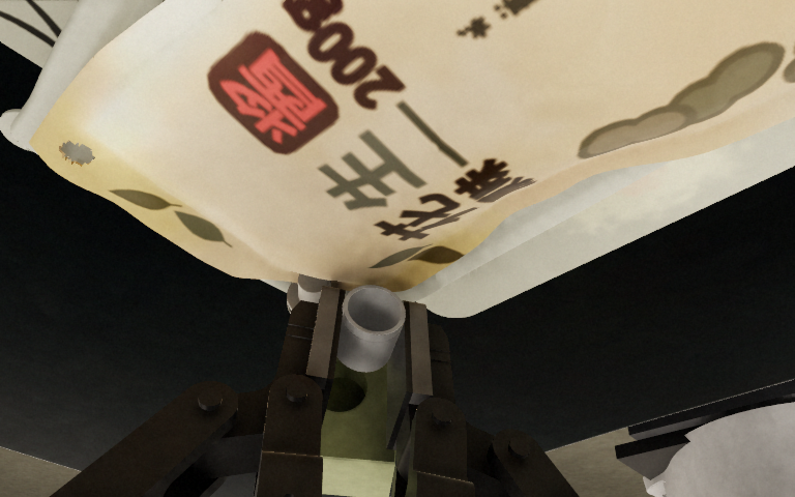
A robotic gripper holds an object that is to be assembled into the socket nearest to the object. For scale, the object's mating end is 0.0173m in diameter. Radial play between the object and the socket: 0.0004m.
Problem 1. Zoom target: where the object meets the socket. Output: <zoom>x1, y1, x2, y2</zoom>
<zoom>240, 280, 420, 460</zoom>
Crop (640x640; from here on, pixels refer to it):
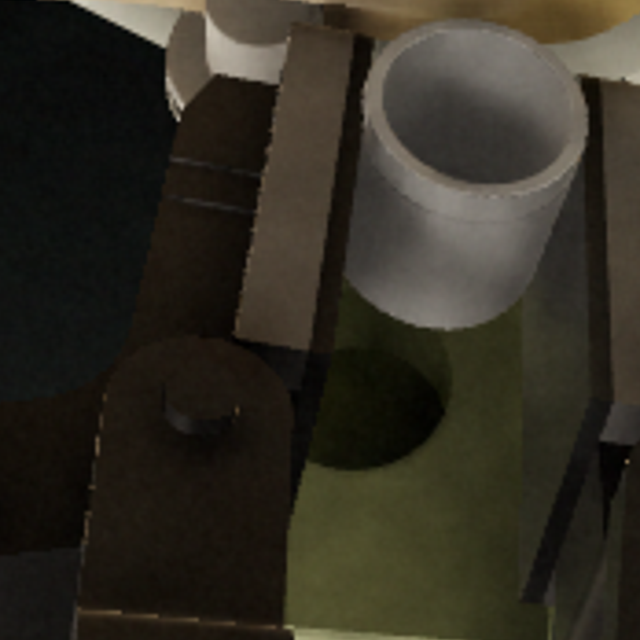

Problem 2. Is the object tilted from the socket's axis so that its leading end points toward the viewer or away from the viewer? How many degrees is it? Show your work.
Leading end at (432, 247)
10 mm back along its center line: (455, 174)
If it were straight, that would be at (436, 183)
The difference has a component of 10.4 px away from the viewer
At about 10.94 px/mm, that's 10.4 / 10.94 = 1.0 mm
Its rear end leans asin(1.0 / 10) = 6° that way, so its leading end points toward the viewer
Answer: 6 deg toward

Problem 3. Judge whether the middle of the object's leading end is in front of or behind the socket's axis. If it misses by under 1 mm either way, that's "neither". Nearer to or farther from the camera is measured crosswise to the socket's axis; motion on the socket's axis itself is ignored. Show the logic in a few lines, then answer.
Leading end at (432, 247), socket at (354, 378)
Gap along the axis ≈ 30.2 mm
Pushed straight in, it lands at (422, 411)
Its miss has a component of 31.6 px toward the viewer
Scale that way ≈ 9.96 px/mm
Offset = 31.6 / 9.96 = 3.2 mm
Answer: in front

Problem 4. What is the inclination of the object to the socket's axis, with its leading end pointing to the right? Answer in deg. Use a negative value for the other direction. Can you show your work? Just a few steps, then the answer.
Leading end at (432, 247)
10 mm back along its center line: (455, 174)
If it were straight, that would be at (436, 183)
The difference has a component of 18.9 px to the right
At about 12.72 px/mm, that's 18.9 / 12.72 = 1.5 mm
Its rear end leans asin(1.5 / 10) = 9° that way, so its leading end points to the left
Answer: -9

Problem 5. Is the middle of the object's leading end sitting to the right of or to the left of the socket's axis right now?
right

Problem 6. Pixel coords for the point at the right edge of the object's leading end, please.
(534, 258)

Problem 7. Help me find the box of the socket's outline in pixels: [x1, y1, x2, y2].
[255, 291, 452, 470]

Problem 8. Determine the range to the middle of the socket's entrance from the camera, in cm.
22.2 cm

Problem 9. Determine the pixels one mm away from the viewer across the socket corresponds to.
9.9

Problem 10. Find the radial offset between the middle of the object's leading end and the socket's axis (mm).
7.1
